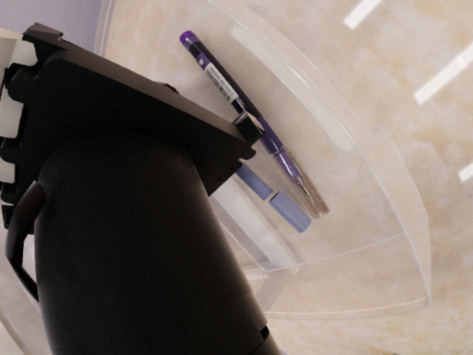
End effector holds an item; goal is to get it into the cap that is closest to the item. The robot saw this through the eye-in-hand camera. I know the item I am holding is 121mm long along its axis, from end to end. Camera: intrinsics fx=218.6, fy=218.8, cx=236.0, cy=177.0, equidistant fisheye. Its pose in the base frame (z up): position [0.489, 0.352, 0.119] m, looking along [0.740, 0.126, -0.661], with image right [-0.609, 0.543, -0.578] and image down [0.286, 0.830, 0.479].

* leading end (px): (268, 196)
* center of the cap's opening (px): (274, 196)
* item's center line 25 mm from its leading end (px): (241, 169)
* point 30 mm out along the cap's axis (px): (241, 164)
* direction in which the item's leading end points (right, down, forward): [0.71, 0.69, -0.10]
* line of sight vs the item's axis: 86°
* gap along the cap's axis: 2.9 mm
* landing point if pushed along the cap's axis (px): (271, 199)
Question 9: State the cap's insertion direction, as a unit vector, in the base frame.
[-0.31, 0.95, 0.00]
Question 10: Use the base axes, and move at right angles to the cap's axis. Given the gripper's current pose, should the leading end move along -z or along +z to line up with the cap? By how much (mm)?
-z, 3.0 mm
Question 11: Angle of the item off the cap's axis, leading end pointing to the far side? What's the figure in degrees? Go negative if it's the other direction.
0
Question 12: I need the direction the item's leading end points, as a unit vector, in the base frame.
[-0.31, 0.95, -0.01]
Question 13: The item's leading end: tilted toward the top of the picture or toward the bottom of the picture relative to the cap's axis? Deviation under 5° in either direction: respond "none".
none
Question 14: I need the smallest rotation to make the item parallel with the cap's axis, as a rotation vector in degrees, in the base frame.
[0, 0, 0]
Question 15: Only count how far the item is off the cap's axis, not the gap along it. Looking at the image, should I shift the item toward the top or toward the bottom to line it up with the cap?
Shift it toward the top of the image.
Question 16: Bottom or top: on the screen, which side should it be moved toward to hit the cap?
top
